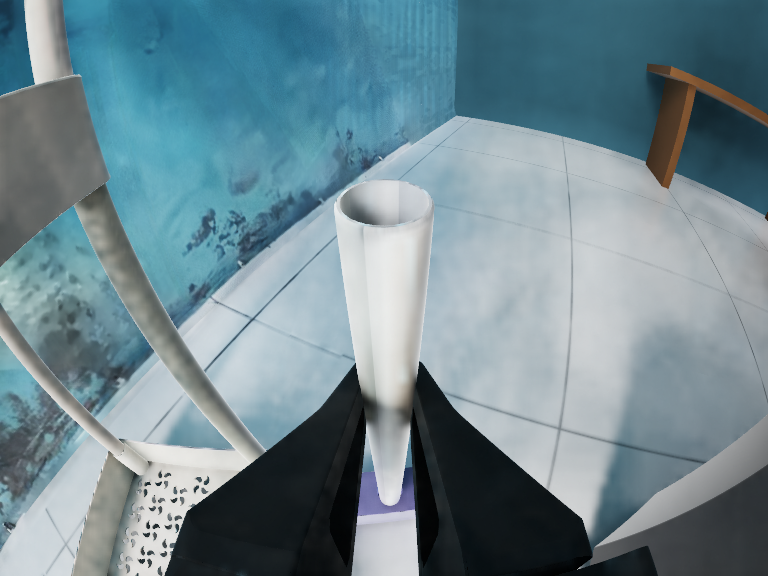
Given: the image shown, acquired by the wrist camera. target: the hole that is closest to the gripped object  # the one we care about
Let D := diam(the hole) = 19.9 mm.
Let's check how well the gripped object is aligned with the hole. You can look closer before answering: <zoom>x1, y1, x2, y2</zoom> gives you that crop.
<zoom>340, 450, 440, 550</zoom>
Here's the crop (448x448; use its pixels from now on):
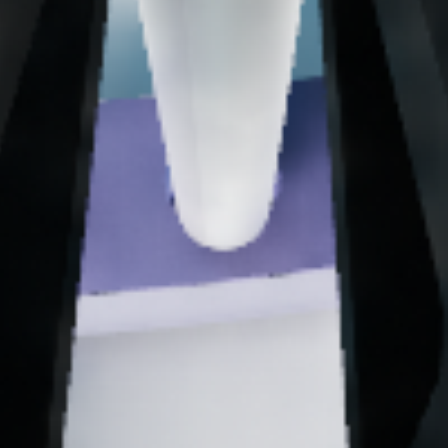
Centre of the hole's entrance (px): (222, 179)
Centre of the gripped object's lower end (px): (223, 206)
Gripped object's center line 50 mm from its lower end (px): (222, 152)
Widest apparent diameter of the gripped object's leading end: 91 px
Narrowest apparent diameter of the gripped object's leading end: 84 px
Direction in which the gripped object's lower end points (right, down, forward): [0.02, 0.70, 0.71]

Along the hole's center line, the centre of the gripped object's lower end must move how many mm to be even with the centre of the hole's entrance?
Can't tell exactly from nearly end-on: probably 0 to 9 mm. A look from the side would settle it.
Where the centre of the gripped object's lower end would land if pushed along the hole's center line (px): (223, 207)
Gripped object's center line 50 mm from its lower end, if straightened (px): (221, 129)

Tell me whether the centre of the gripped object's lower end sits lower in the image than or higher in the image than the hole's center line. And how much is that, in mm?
Lower, 5.4 mm

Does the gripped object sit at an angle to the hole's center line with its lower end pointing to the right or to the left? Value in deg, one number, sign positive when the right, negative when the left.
0

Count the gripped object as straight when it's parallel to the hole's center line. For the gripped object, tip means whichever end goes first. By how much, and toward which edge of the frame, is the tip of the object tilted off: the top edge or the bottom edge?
4° toward the top edge

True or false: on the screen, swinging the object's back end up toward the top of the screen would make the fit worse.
False
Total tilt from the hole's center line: 4 deg
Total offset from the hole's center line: 5.4 mm
